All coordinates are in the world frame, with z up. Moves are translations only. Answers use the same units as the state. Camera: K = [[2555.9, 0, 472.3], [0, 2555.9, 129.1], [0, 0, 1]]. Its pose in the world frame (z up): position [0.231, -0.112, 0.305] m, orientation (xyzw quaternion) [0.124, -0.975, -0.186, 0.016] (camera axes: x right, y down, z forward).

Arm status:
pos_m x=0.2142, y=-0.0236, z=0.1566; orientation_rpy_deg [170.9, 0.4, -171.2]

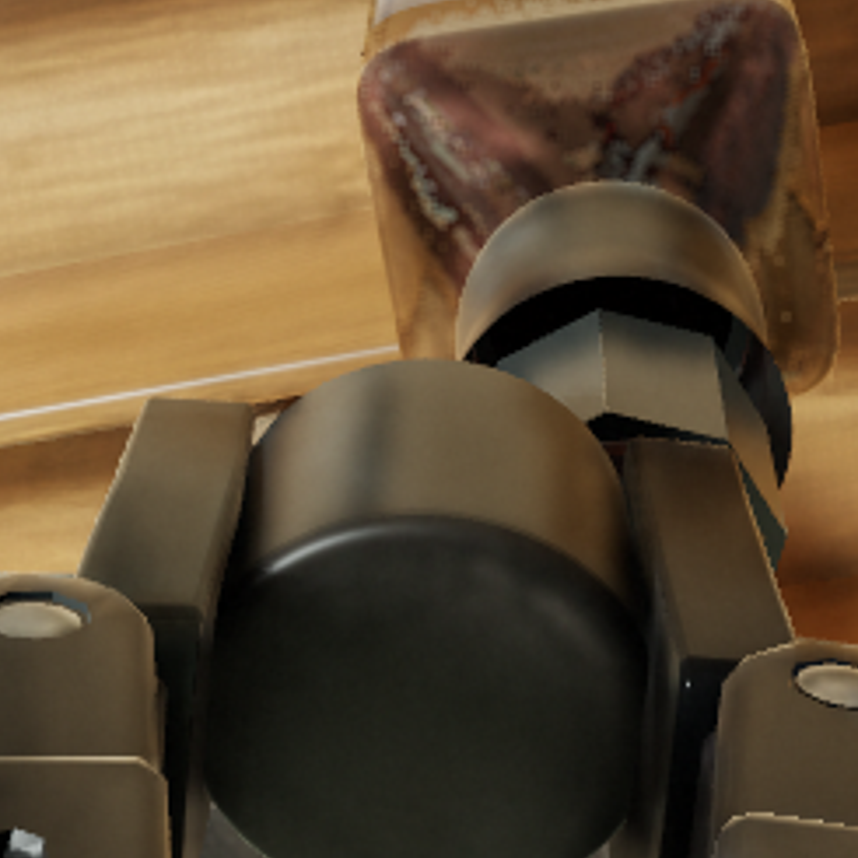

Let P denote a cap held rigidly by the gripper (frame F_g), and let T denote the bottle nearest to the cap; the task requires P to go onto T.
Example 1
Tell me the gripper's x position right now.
0.2142 m
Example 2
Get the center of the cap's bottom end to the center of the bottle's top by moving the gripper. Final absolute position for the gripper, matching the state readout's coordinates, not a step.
x=0.2002, y=-0.0215, z=0.1493
